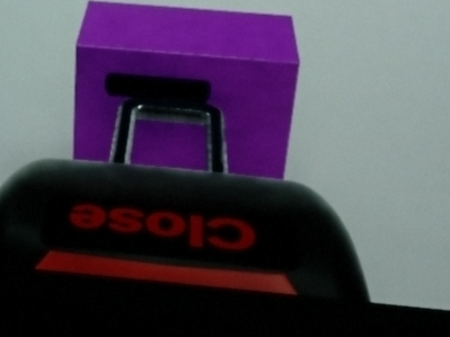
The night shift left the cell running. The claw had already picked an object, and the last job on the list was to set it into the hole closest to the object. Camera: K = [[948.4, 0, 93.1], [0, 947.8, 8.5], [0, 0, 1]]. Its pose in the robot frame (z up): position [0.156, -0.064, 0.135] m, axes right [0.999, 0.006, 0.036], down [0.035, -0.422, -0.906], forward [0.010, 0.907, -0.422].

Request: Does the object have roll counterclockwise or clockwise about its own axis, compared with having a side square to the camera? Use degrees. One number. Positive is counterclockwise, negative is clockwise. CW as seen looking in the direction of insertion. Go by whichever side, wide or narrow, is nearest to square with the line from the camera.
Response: -1
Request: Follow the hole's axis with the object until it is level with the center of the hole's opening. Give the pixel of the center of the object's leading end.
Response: (175, 61)
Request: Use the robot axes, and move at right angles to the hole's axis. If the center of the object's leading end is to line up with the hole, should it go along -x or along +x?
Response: -x
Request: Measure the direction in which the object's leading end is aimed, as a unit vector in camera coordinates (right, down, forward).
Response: [0.10, -0.35, 0.93]
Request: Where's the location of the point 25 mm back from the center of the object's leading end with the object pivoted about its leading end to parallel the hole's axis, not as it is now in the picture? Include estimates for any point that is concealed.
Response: (165, 180)
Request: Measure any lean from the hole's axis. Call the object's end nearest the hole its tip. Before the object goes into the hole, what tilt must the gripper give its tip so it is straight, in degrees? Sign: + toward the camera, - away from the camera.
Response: +4°
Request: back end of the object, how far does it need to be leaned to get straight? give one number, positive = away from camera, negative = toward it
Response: +4°
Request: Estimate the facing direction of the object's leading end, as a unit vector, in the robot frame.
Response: [0.10, 0.99, -0.08]
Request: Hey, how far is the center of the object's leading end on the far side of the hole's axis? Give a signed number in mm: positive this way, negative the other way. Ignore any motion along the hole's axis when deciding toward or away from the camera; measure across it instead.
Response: -6.8
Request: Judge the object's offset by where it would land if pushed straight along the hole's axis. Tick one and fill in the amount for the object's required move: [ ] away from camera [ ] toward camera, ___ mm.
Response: Away from camera, 6.8 mm
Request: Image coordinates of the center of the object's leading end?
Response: (171, 105)
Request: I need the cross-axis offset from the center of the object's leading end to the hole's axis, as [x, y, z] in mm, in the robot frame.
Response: [-3.2, 0.4, -6.8]
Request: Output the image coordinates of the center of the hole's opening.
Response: (157, 88)
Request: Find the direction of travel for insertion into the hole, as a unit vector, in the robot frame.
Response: [0.11, 0.99, 0.00]
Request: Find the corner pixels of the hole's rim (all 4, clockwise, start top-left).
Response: (105, 72), (211, 81), (209, 103), (104, 94)
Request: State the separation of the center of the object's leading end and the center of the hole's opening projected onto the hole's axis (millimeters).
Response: 18.2
